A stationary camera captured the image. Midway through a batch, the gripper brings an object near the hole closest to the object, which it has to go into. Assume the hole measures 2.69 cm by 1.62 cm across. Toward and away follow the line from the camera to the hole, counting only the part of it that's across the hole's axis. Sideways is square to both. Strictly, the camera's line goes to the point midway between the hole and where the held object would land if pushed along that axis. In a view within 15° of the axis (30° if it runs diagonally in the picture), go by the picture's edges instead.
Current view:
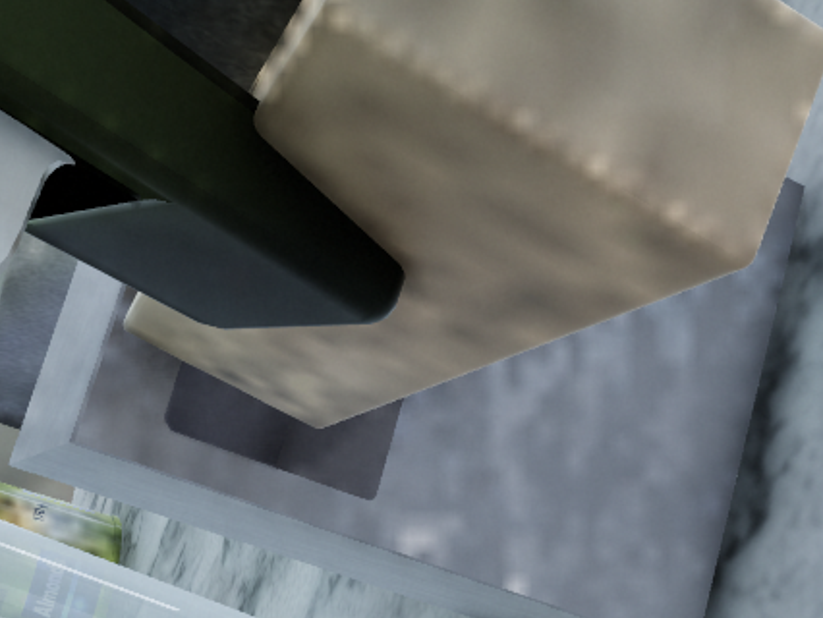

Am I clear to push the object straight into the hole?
Not yet. Swing the object's back end 3 degrees toward the bottom of the picture and 4 degrees further from the camera, pivoting on its leading end. Roll it 8 degrees anticlockwise, as seen from its back end. Move the object 0.94 cm toward the bottom of the picture and 0.29 cm further from the camera. Then slide it straight in.
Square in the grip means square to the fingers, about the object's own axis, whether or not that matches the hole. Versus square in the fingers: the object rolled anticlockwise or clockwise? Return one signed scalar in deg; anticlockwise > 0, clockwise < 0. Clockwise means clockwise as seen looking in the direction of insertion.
-7
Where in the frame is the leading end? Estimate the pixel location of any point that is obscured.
x=247, y=324
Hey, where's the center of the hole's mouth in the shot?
x=290, y=398
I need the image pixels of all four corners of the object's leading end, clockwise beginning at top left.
x=174, y=215, x=370, y=320, x=319, y=432, x=118, y=329
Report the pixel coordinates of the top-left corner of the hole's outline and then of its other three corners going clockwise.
x=204, y=290, x=411, y=372, x=374, y=502, x=159, y=426
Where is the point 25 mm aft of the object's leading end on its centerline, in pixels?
x=312, y=274
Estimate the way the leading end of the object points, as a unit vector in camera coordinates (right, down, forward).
[-0.26, 0.09, 0.96]
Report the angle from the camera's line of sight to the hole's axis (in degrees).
21
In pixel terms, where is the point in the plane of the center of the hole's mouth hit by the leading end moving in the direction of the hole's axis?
x=238, y=329
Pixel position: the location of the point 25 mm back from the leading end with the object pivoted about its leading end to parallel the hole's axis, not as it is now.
x=333, y=281
